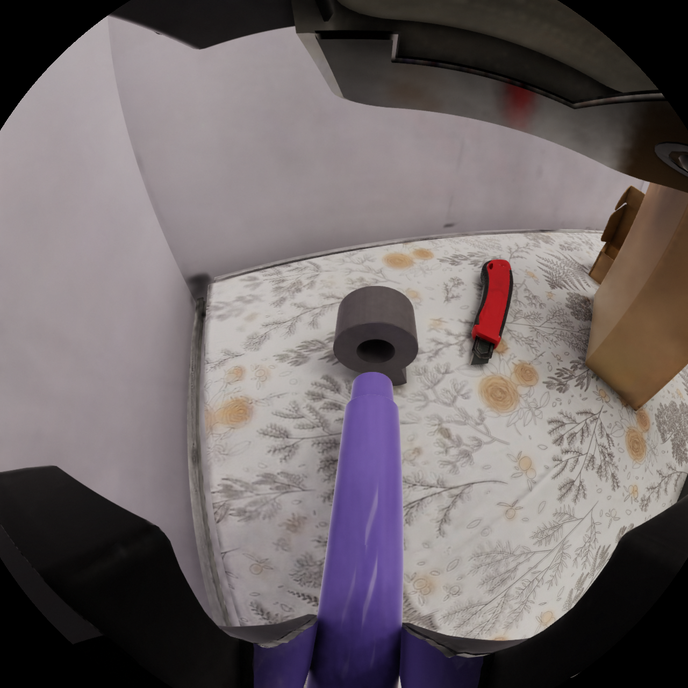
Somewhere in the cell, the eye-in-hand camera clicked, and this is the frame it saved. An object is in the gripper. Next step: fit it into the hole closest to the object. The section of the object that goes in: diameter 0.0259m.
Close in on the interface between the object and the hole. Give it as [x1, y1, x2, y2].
[220, 290, 470, 540]
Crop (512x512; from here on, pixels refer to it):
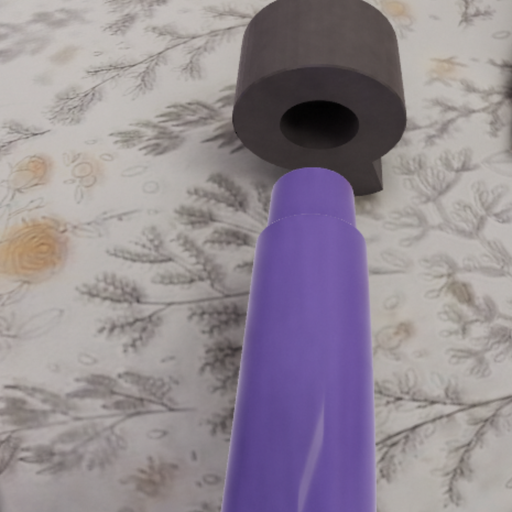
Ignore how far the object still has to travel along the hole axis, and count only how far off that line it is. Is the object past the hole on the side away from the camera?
No
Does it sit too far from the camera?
No.
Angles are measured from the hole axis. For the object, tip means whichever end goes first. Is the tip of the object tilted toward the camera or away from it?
away
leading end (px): (312, 193)
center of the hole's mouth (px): (319, 126)
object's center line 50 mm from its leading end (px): (307, 343)
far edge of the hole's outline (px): (318, 149)
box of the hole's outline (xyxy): [279, 100, 359, 149]
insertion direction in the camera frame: [0.08, -0.77, 0.63]
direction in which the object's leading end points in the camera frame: [0.09, -0.64, 0.76]
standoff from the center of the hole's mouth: 28.0 mm
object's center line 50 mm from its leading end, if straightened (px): (306, 355)
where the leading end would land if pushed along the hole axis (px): (314, 120)
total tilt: 11 degrees
